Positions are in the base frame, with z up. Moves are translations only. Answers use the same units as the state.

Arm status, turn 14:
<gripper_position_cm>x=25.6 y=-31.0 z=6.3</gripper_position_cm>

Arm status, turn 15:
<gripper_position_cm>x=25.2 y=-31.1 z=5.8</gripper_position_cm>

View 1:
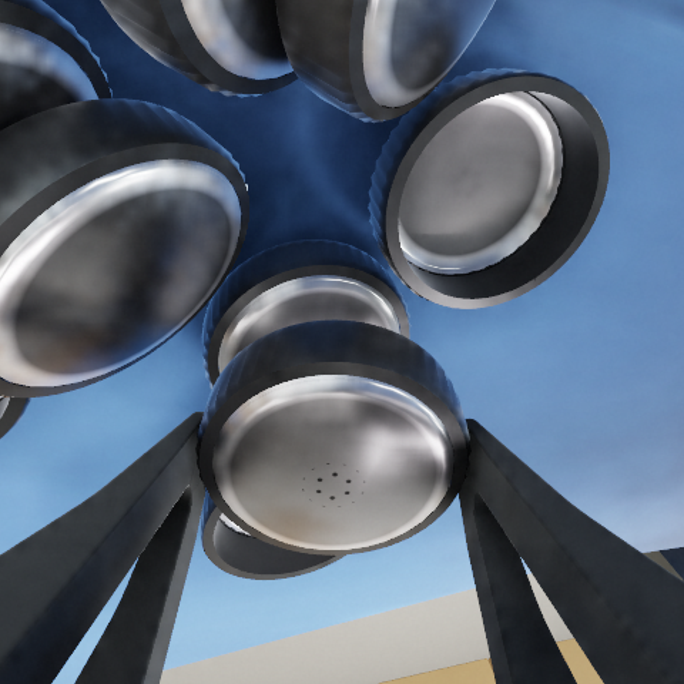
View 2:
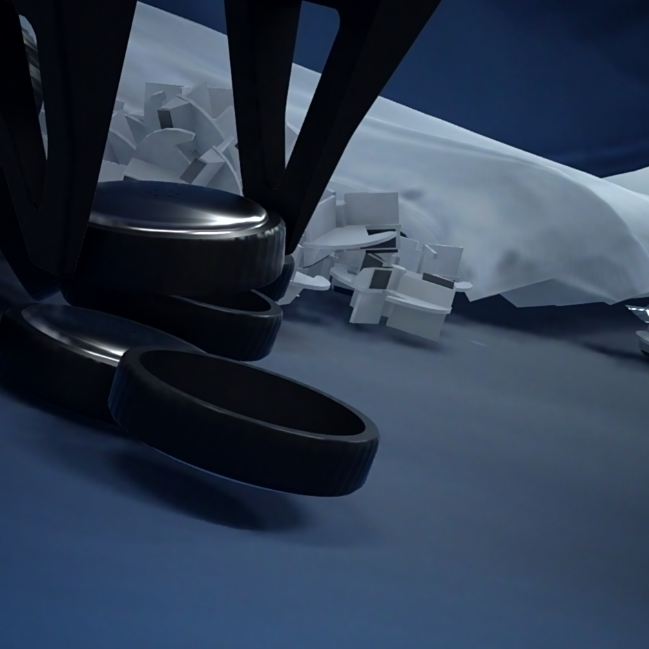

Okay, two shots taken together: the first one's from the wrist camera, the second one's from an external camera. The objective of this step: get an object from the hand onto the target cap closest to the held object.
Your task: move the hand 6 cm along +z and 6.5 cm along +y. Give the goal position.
x=25.2 y=-24.6 z=11.8
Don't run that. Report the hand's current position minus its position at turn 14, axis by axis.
x=-0.4 y=-0.1 z=-0.5
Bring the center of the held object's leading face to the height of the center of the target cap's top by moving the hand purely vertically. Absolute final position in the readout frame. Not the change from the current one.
x=25.2 y=-31.1 z=4.1
